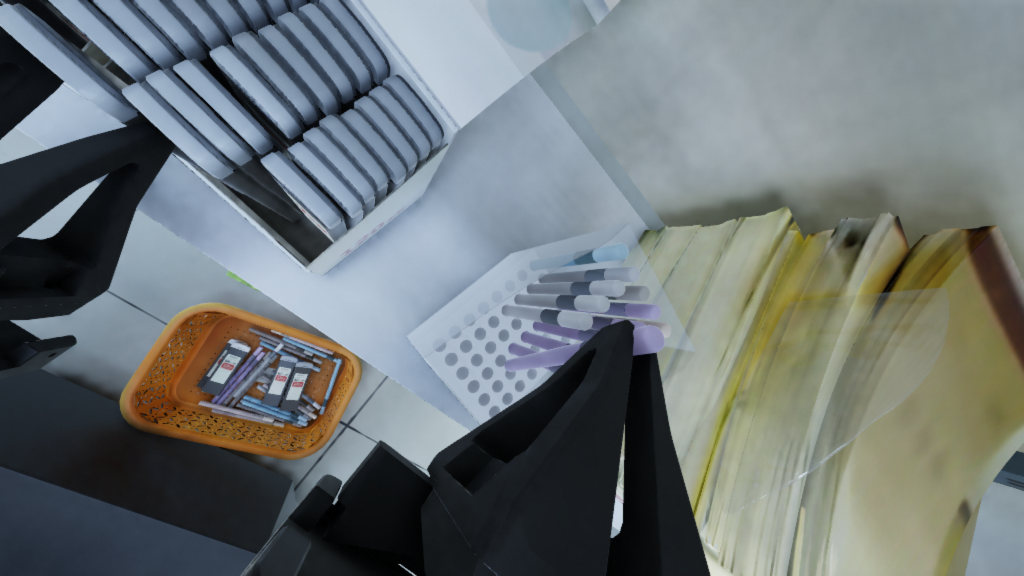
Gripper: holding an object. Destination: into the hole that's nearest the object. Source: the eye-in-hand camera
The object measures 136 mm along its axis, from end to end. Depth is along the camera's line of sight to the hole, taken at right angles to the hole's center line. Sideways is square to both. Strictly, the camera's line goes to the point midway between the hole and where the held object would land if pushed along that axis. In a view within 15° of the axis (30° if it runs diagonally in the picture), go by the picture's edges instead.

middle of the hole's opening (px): (501, 360)
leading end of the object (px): (509, 365)
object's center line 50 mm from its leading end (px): (539, 360)
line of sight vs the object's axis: 20°
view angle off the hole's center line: 27°
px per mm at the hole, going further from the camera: 1.2
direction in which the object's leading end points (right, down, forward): [-0.35, 0.30, 0.89]
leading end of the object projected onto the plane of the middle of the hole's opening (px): (501, 361)
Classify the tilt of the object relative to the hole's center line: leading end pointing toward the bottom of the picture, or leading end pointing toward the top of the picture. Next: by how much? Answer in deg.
down, 12°
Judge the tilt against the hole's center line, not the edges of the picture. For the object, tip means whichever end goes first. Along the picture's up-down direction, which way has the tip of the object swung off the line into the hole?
Downward
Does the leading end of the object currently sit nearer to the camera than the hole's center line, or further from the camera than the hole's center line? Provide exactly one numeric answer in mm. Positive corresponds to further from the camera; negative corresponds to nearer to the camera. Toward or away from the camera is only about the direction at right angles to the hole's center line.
0.2
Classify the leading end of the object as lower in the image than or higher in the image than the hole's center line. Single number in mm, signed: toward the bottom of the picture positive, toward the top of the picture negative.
0.2
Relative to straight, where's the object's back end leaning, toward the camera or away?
It's leaning toward the camera.
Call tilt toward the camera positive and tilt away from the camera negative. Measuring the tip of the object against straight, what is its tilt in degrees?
-12°
